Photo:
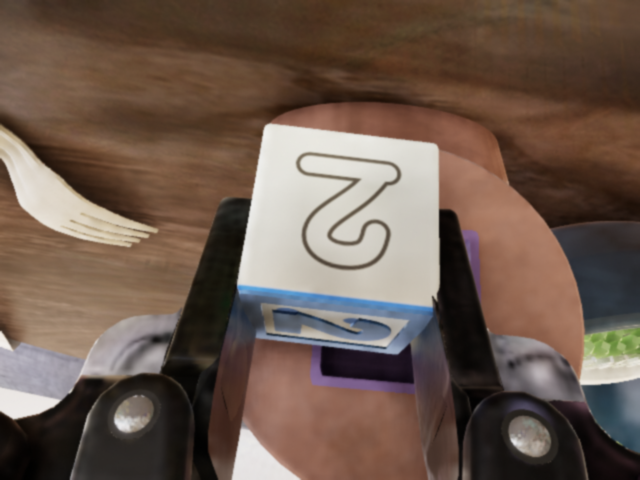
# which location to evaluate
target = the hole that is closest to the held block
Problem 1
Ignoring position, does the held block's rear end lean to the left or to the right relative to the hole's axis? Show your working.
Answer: Leading end at (331, 275)
30 mm back along its center line: (345, 208)
If it were straight, that would be at (337, 223)
The difference has a component of 8.1 px to the right
At about 6.32 px/mm, that's 8.1 / 6.32 = 1.3 mm
Its rear end leans asin(1.3 / 30) = 2° that way, so its leading end points to the left
So: right
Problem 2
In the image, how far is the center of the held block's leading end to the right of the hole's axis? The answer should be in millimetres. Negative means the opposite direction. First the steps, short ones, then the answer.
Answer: Leading end at (331, 275), hole at (398, 303)
Gap along the axis ≈ 2.8 mm
Pushed straight in, it lands at (330, 278)
Its miss has a component of 66.9 px to the left
Scale that way ≈ 4.58 px/mm
Offset = 66.9 / 4.58 = 14.6 mm
So: -14.6
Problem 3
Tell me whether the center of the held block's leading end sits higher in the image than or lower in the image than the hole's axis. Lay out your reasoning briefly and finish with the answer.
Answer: Leading end at (331, 275), hole at (398, 303)
Gap along the axis ≈ 2.8 mm
Pushed straight in, it lands at (330, 278)
Its miss has a component of 24.8 px toward the top of the picture
Scale that way ≈ 4.48 px/mm
Offset = 24.8 / 4.48 = 5.5 mm
So: higher
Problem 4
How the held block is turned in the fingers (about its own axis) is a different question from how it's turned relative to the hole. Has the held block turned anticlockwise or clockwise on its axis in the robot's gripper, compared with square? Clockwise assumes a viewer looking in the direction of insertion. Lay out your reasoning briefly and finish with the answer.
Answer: Across its leading end, its midline runs from (260, 267) to (401, 282)
Square in the fingers, that would run from (260, 270) to (401, 280)
So it's rolled about 2° clockwise
So: clockwise
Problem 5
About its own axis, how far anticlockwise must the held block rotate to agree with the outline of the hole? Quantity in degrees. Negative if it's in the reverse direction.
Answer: 1
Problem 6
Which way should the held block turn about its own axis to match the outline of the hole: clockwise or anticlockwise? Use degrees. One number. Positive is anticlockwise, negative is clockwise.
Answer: 1
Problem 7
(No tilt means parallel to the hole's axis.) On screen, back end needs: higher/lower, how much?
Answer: Lower, 5°
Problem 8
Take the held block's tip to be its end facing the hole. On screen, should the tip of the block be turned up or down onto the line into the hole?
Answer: up
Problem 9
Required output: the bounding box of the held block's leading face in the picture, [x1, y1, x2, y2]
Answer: [249, 204, 402, 355]
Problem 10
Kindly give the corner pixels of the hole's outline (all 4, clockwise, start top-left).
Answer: (329, 227), (470, 237), (475, 388), (319, 377)
